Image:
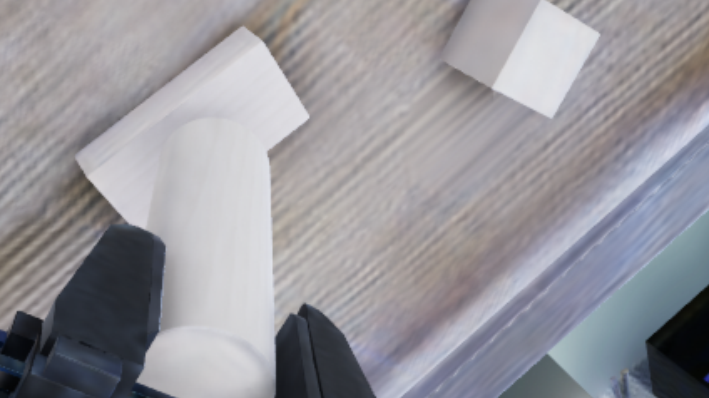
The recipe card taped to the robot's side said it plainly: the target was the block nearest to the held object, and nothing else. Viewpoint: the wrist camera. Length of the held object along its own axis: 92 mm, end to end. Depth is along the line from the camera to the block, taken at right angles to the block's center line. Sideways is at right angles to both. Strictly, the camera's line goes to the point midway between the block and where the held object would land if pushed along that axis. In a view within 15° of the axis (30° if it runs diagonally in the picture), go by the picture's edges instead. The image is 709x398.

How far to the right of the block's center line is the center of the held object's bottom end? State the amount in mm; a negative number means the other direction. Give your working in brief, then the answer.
Leading end at (214, 168), block at (203, 146)
Gap along the axis ≈ 14.5 mm
Pushed straight on, it lands at (196, 148)
Its miss has a component of 6.8 px to the left
Scale that way ≈ 3.55 px/mm
Offset = 6.8 / 3.55 = 1.9 mm
Answer: -1.9
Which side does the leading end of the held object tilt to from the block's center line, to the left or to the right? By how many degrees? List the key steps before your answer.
Leading end at (214, 168)
50 mm back along its center line: (206, 269)
If it were straight, that would be at (291, 256)
The difference has a component of 71.4 px to the left
At about 4.4 px/mm, that's 71.4 / 4.4 = 16.2 mm
Its tail end leans asin(16.2 / 50) = 19° that way, so its leading end points to the right
Answer: 19 degrees right
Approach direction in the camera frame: [-0.45, -0.50, 0.74]
